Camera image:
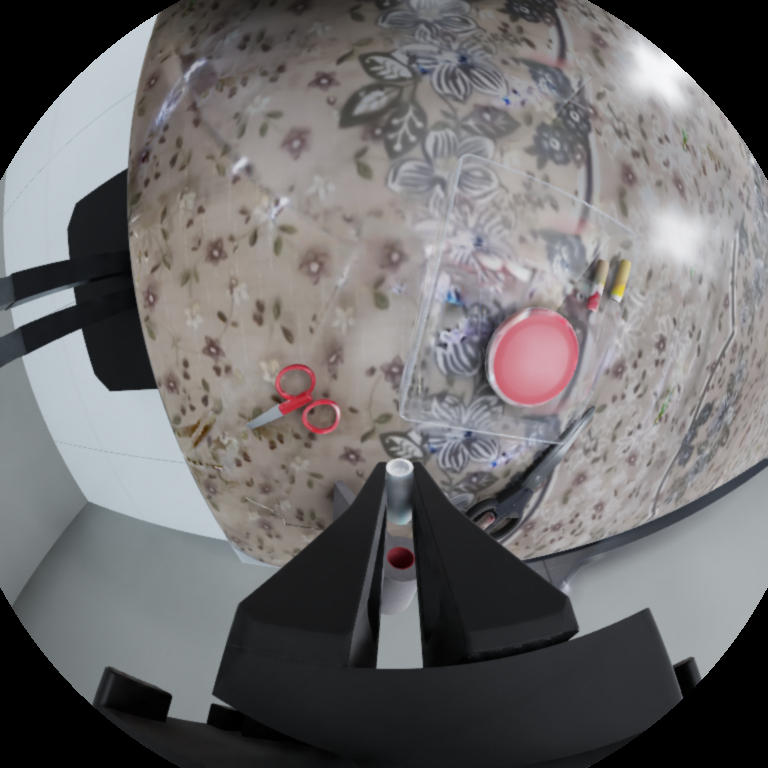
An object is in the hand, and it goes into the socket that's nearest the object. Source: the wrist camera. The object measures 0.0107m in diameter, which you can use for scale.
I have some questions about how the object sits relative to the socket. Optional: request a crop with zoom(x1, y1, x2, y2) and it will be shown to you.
zoom(280, 470, 470, 660)
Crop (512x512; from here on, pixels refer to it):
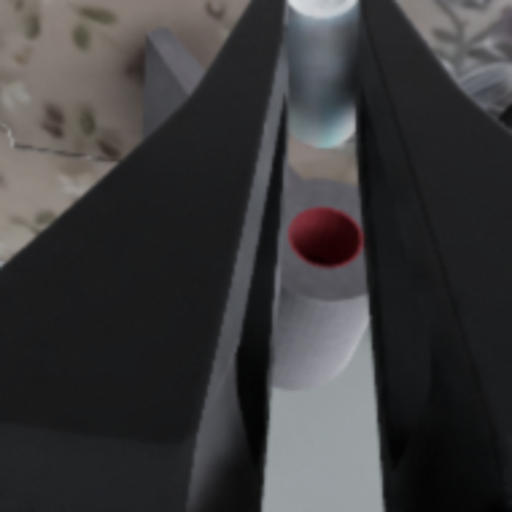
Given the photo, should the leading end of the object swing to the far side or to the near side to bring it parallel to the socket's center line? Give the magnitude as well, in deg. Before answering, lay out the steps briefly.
Leading end at (321, 125)
20 mm back along its center line: (322, 36)
If it were straight, that would be at (345, 31)
The difference has a component of 9.3 px to the near side
At about 4.97 px/mm, that's 9.3 / 4.97 = 1.9 mm
Its back end leans asin(1.9 / 20) = 5° that way, so its leading end points to the far side
Answer: 5 degrees to the near side
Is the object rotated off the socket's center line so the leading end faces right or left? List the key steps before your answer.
Leading end at (321, 125)
20 mm back along its center line: (322, 36)
If it were straight, that would be at (345, 31)
The difference has a component of 20.9 px left
At about 7.45 px/mm, that's 20.9 / 7.45 = 2.8 mm
Its back end leans asin(2.8 / 20) = 8° that way, so its leading end points right
Answer: Right
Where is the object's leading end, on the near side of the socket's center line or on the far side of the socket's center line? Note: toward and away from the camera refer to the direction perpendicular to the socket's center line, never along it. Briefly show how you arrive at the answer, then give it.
Leading end at (321, 125), socket at (325, 237)
Gap along the axis ≈ 23.7 mm
Pushed straight in, it lands at (297, 210)
Its miss has a component of 18.0 px to the far side
Scale that way ≈ 4.72 px/mm
Offset = 18.0 / 4.72 = 3.8 mm
Answer: Far side
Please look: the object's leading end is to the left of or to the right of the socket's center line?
Left
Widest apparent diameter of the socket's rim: 69 px
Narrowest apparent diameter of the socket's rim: 55 px
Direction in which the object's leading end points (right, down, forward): [0.03, 0.89, 0.46]
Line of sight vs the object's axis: 37 degrees
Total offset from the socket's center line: 7.0 mm
